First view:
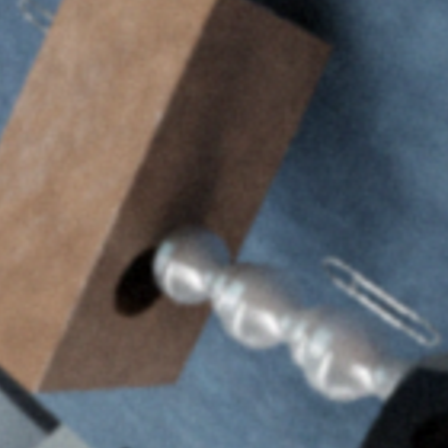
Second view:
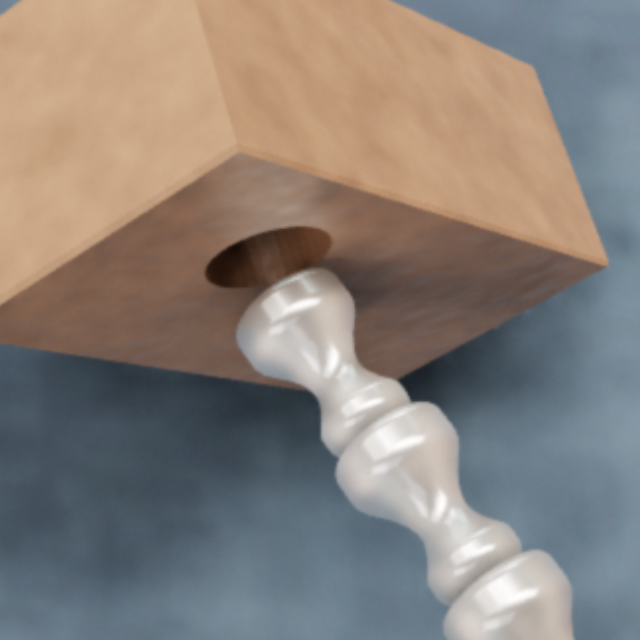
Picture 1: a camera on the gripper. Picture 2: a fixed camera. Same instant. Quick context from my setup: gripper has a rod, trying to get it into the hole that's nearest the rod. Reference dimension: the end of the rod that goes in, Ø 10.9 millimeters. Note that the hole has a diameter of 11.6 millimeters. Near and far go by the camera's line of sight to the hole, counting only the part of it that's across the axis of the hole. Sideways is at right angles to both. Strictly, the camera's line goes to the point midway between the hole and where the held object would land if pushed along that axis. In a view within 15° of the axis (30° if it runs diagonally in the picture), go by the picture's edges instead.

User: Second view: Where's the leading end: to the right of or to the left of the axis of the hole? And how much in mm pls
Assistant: 0.0 mm
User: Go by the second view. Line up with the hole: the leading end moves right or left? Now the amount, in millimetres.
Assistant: 0.0 mm
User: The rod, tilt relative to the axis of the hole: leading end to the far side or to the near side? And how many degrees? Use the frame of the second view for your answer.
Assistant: 5 deg to the far side
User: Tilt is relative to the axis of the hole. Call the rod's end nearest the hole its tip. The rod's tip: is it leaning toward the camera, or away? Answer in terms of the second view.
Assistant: away
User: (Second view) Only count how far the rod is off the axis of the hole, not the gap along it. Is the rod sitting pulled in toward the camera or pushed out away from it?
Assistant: Pushed out away from the camera, 5.9 mm.
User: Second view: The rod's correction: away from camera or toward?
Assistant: Toward the camera.
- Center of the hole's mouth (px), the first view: (144,281)
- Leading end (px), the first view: (182,259)
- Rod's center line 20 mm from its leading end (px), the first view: (272,310)
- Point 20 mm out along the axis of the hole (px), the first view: (252,352)
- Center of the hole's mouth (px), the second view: (268,258)
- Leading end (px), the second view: (282,304)
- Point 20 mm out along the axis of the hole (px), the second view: (331,469)
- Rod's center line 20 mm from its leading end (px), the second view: (407,475)
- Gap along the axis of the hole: 2.3 mm
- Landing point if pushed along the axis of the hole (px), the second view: (276,282)
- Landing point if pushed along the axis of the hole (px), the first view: (171,252)
